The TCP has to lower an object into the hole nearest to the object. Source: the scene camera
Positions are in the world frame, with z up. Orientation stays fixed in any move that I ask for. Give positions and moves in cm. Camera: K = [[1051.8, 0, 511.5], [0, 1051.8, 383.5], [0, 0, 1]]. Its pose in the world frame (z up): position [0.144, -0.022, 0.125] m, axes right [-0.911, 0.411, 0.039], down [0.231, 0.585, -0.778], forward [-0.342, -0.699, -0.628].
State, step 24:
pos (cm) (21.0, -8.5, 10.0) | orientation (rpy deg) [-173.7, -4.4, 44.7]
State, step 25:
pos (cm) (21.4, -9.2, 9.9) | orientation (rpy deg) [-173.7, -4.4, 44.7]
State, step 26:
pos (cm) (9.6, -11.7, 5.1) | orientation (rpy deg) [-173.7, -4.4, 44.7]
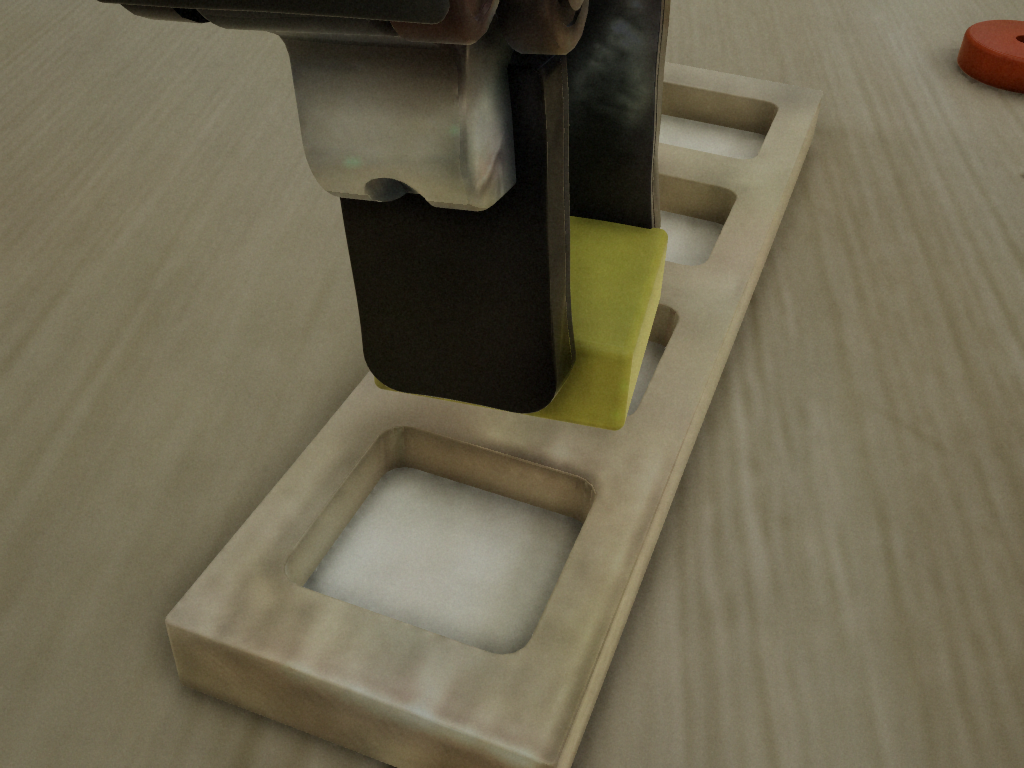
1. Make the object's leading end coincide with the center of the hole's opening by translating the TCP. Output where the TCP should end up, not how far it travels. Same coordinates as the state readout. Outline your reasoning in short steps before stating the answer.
Now at (9.6, -11.7, 5.1)
Move by (1.0, -0.3, -3.2)
x: 9.6 + 1.0 = 10.6
y: -11.7 - 0.3 = -12.0
z: 5.1 - 3.2 = 1.9
=> (10.6, -12.0, 1.9)

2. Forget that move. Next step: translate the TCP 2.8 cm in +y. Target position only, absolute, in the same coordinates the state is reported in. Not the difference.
(9.6, -8.9, 5.1)
